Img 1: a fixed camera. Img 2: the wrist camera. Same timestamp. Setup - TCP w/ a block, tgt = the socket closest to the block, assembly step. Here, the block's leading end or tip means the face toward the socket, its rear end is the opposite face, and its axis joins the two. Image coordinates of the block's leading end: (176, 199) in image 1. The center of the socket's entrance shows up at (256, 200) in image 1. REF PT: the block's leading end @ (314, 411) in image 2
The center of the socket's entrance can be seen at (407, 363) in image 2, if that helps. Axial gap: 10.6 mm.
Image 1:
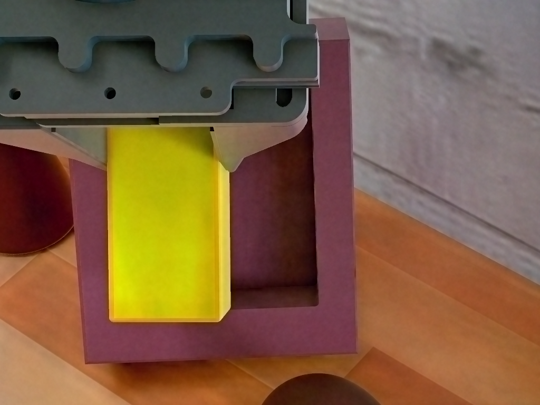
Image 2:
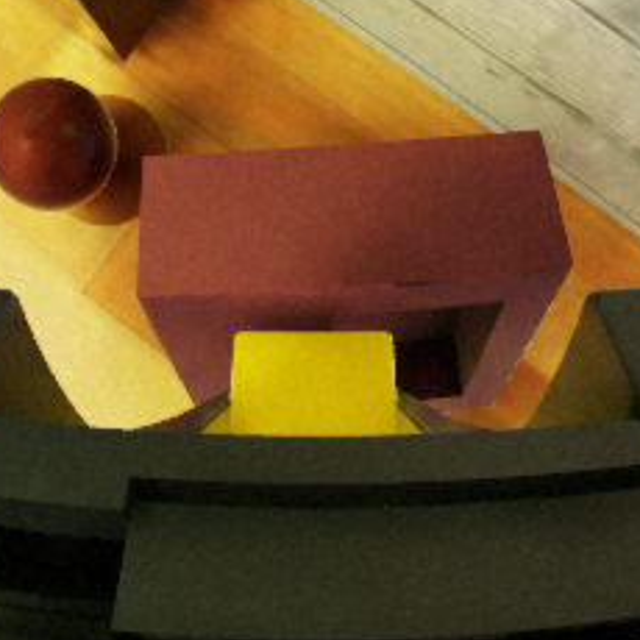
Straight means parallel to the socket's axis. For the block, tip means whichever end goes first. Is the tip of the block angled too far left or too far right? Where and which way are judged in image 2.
Too far right
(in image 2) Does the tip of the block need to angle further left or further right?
Further left
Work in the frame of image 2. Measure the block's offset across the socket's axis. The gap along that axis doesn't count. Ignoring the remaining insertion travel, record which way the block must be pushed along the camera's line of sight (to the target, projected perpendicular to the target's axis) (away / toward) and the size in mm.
Away, 6 mm
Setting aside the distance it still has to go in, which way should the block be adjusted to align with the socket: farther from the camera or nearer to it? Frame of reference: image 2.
Farther
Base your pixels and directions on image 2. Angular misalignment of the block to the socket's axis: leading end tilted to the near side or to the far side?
far side
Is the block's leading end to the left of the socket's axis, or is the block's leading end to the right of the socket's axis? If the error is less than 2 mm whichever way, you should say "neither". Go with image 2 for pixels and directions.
left
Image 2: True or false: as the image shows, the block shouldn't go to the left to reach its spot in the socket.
True
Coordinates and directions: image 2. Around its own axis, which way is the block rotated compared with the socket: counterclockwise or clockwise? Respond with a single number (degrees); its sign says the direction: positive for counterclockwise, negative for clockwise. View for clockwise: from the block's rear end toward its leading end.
-1.3
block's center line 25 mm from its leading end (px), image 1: (164, 204)
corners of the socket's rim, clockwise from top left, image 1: (190, 90), (311, 85), (319, 306), (202, 310)
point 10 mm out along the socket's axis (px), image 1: (255, 211)
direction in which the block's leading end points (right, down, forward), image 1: [0.07, -0.05, 1.00]
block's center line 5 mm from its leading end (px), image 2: (314, 431)
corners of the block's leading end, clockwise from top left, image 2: (235, 329), (392, 329), (376, 471), (254, 471)
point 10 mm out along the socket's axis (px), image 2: (412, 405)
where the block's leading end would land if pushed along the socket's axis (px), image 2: (311, 364)
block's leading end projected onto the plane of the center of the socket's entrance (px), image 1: (178, 188)
